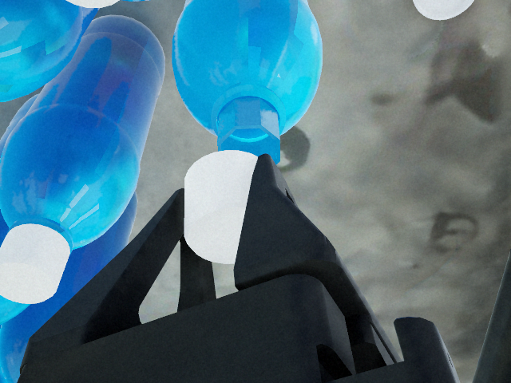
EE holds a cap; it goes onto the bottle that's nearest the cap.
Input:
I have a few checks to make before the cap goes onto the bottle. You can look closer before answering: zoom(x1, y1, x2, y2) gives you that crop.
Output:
zoom(120, 70, 310, 260)
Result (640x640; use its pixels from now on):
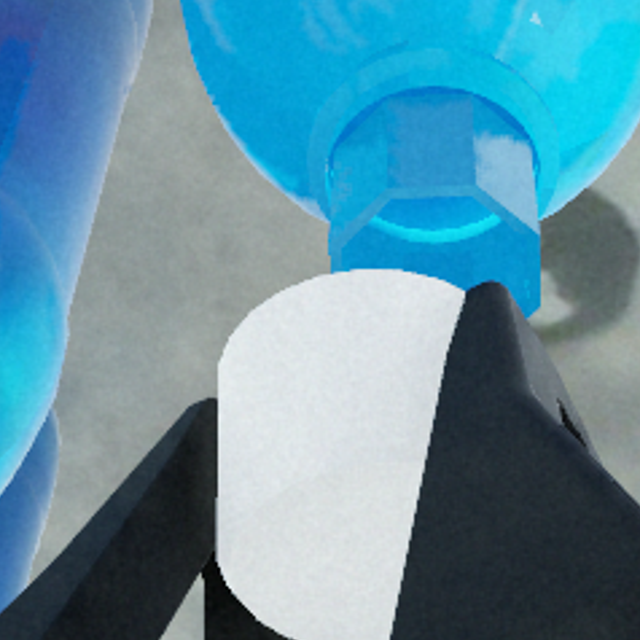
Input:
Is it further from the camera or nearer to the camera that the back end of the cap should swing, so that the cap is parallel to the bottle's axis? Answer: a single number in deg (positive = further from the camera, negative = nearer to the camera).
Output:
-8
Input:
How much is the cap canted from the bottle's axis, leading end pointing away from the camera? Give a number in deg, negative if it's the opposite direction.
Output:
-8
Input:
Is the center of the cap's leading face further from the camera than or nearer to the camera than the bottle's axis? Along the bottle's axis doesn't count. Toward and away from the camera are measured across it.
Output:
nearer
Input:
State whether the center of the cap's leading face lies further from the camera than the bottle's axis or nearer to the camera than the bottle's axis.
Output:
nearer
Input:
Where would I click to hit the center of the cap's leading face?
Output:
(368, 380)
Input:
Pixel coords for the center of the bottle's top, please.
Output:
(436, 276)
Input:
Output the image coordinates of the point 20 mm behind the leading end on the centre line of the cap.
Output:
(379, 530)
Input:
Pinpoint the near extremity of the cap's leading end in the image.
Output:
(368, 268)
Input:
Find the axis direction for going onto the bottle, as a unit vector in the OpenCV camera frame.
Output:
[-0.02, -0.62, 0.78]
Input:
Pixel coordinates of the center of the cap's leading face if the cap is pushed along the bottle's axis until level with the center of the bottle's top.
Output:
(371, 264)
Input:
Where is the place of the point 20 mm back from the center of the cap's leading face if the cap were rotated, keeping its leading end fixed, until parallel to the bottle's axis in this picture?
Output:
(363, 510)
